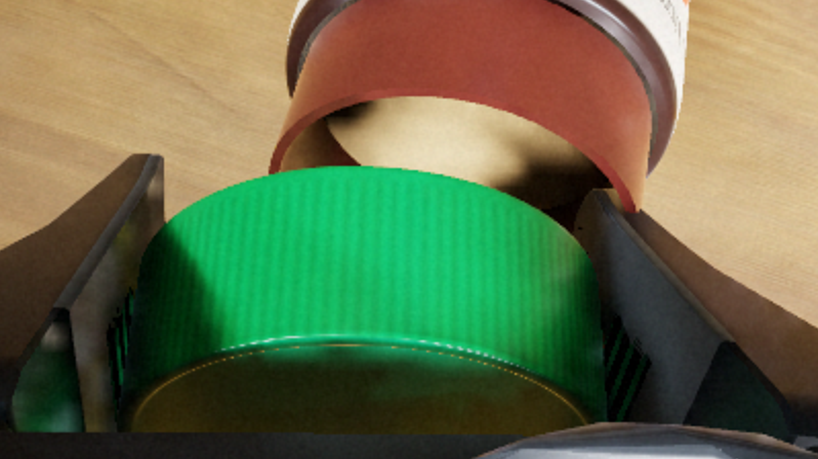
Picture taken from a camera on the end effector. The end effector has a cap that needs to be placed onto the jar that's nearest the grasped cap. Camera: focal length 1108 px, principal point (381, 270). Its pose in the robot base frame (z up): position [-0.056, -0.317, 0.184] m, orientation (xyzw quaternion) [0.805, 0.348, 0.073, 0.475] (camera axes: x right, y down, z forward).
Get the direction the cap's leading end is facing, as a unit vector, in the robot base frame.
[-0.15, -0.11, -0.98]
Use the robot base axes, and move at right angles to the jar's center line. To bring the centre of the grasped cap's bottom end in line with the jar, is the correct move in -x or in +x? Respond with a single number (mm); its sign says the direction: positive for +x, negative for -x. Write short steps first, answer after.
Move right ≈ 8.8 mm, along [0.83, 0.55, 0.00]
Move away from the camera ≈ -0.1 mm, along [0.55, -0.83, 0.00]
x: 8.8 × 0.83 + -0.1 × 0.55 = 7.2 mm
So: 7.2
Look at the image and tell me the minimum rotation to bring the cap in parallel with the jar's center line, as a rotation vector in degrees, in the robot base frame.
[6, -9, 0]
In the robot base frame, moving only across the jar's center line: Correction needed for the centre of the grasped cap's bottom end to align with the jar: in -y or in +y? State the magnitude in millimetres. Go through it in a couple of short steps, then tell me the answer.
Move right ≈ 8.8 mm, along [0.83, 0.55, 0.00]
Move away from the camera ≈ -0.1 mm, along [0.55, -0.83, 0.00]
y: 8.8 × 0.55 + -0.1 × -0.83 = 4.9 mm
So: +y, 4.9 mm
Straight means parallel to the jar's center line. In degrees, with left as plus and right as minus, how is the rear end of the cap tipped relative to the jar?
-11°
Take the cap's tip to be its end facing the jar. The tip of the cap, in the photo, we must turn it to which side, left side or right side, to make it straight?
right
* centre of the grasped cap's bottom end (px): (368, 304)
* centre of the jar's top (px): (448, 219)
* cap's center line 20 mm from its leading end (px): (363, 427)
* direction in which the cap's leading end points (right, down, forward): [0.03, -0.84, 0.54]
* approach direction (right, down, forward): [0.21, -0.82, 0.54]
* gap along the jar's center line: 18.7 mm
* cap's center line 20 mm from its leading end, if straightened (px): (336, 423)
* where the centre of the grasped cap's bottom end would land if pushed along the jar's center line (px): (394, 206)
